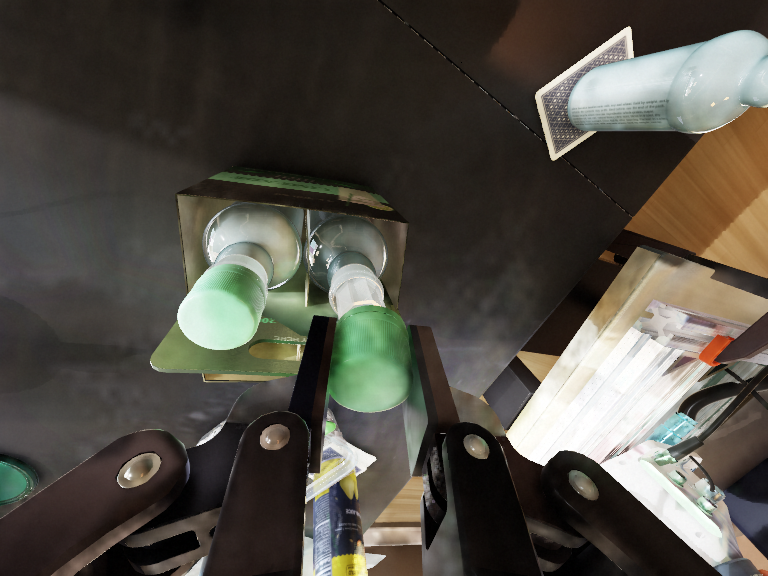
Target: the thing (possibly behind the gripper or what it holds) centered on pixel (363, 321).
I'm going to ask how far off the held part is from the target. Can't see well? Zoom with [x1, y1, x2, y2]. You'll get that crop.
[280, 240, 460, 420]
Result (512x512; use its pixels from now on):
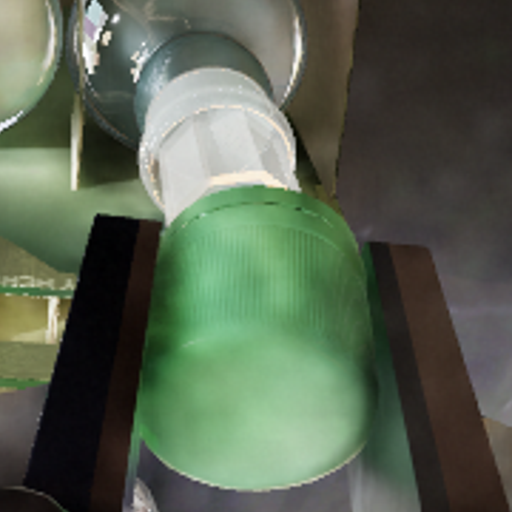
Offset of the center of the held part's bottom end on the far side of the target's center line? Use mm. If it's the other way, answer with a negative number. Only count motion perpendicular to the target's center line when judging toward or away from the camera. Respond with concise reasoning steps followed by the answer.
Leading end at [258, 265], target at [238, 232]
Gap along the axis ≈ 14.4 mm
Pushed straight on, it lands at [240, 202]
Its miss has a component of 27.8 px nearer to the camera
Scale that way ≈ 5.96 px/mm
Offset = 27.8 / 5.96 = 4.7 mm
So: -4.7
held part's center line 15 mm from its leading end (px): [257, 360]
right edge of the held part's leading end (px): [359, 250]
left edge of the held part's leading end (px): [159, 281]
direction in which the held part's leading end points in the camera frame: [-0.03, -0.54, 0.84]
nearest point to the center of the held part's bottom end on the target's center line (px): [255, 297]
